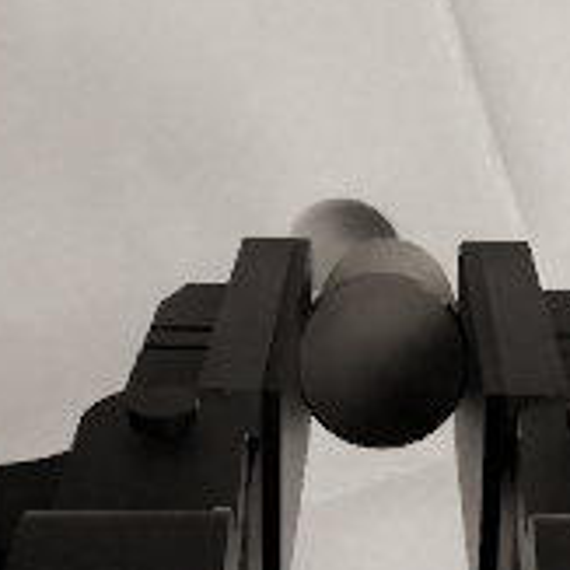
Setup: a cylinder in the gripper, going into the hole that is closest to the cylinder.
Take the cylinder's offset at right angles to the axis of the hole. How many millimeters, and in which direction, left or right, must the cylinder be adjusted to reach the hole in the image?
7 mm, left
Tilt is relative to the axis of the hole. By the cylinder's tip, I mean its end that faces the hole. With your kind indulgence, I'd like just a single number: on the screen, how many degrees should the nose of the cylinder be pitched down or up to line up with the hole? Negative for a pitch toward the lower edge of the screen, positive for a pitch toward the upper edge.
+6.5°
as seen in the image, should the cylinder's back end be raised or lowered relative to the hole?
it should be lowered.
